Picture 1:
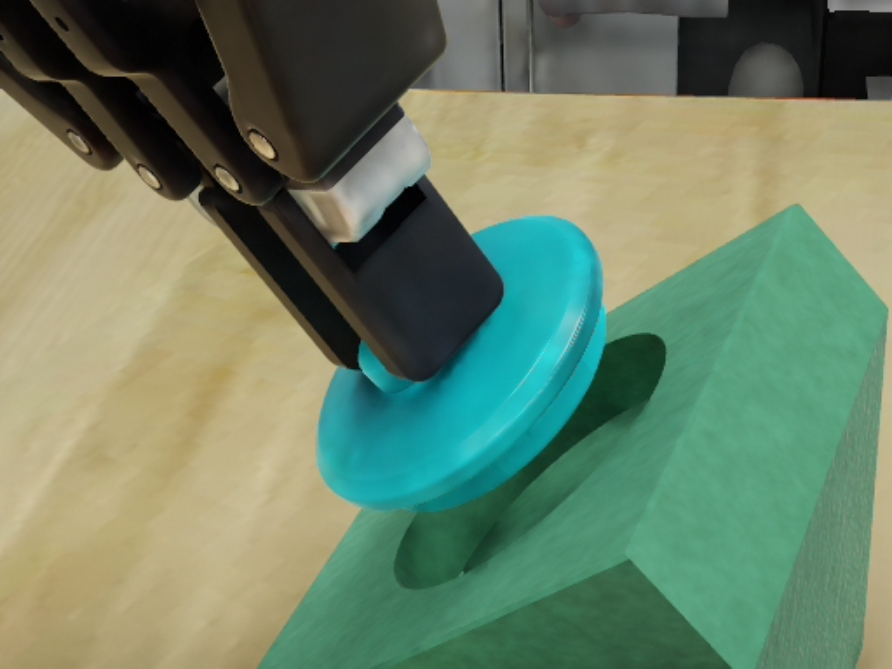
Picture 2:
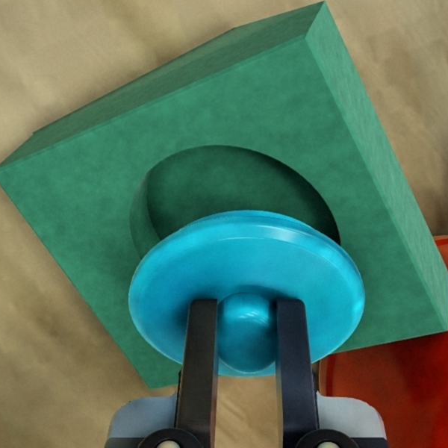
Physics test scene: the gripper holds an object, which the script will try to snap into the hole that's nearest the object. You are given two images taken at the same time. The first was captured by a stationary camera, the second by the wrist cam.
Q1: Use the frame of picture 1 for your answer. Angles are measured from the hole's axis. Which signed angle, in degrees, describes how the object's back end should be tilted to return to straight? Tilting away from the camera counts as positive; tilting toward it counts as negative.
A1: +17°
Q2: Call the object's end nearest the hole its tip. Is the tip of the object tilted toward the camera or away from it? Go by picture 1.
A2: away
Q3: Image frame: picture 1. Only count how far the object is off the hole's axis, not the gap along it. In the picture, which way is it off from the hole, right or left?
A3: right
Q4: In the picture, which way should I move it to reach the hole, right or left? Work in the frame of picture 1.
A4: left
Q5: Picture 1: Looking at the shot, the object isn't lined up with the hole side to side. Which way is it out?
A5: Right
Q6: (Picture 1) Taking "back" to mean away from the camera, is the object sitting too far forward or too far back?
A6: too far forward
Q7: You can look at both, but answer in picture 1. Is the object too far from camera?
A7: No
